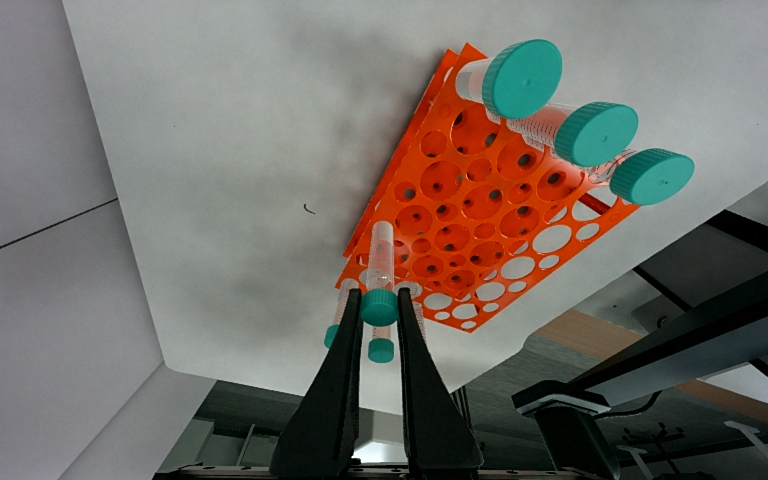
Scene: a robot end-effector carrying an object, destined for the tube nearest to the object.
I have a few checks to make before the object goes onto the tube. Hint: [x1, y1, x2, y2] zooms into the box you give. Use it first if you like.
[320, 250, 420, 350]
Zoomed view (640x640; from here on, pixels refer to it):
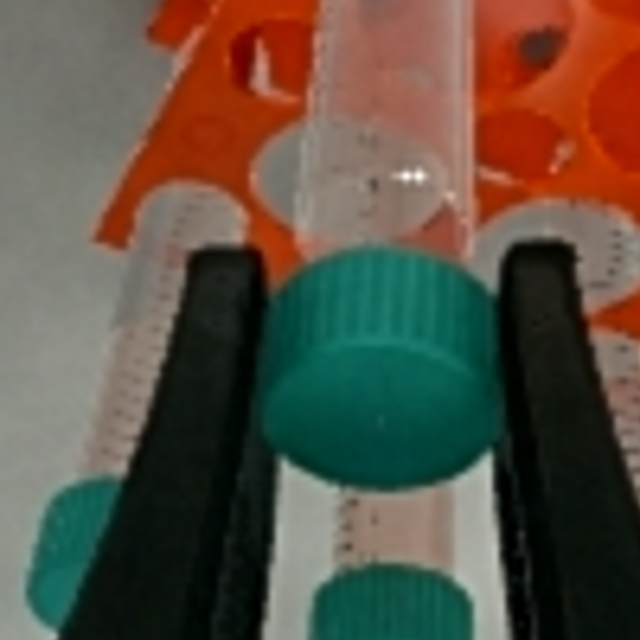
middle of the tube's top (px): (384, 234)
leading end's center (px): (385, 324)
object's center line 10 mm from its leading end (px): (379, 418)
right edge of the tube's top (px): (475, 238)
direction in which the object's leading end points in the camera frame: [0.03, -0.59, 0.81]
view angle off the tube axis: 48°
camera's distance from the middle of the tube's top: 13.3 cm
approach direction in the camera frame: [0.03, -0.59, 0.80]
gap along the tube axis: 6 mm
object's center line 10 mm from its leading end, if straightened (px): (380, 419)
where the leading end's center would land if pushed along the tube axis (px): (387, 275)

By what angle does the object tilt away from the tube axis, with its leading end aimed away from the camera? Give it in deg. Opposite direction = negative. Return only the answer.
1

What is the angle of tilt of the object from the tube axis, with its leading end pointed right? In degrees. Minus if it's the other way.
0

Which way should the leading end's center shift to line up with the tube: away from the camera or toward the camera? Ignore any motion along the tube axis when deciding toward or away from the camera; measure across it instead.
toward
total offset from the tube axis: 6 mm
